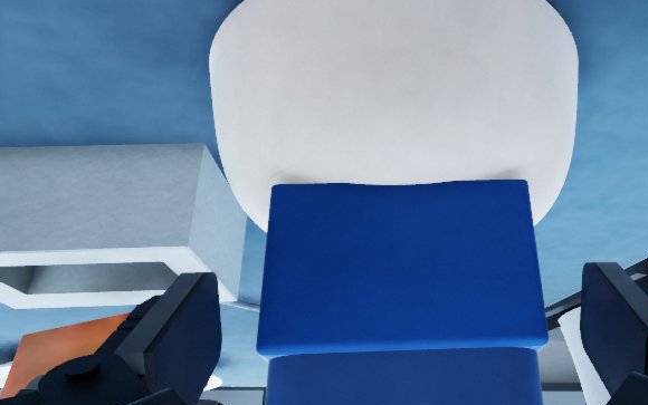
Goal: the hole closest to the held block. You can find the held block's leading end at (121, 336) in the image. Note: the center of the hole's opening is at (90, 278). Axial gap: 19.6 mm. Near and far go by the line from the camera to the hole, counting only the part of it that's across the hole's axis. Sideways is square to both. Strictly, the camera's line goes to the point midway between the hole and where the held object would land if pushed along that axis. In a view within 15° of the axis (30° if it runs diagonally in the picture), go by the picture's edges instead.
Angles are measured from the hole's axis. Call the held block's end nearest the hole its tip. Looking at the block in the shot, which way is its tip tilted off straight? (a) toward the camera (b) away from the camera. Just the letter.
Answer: b
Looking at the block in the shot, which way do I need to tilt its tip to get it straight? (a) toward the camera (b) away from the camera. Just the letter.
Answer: a
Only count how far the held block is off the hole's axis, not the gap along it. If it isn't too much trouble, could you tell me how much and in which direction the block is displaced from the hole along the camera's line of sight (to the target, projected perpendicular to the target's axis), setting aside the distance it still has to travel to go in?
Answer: 4.4 mm away from the camera
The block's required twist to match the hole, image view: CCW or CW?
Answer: CW
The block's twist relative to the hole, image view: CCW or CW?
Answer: CCW
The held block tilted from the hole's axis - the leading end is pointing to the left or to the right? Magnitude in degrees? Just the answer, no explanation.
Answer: right, 3°
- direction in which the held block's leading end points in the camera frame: [-0.09, -0.74, 0.66]
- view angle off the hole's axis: 74°
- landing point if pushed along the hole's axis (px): (131, 285)
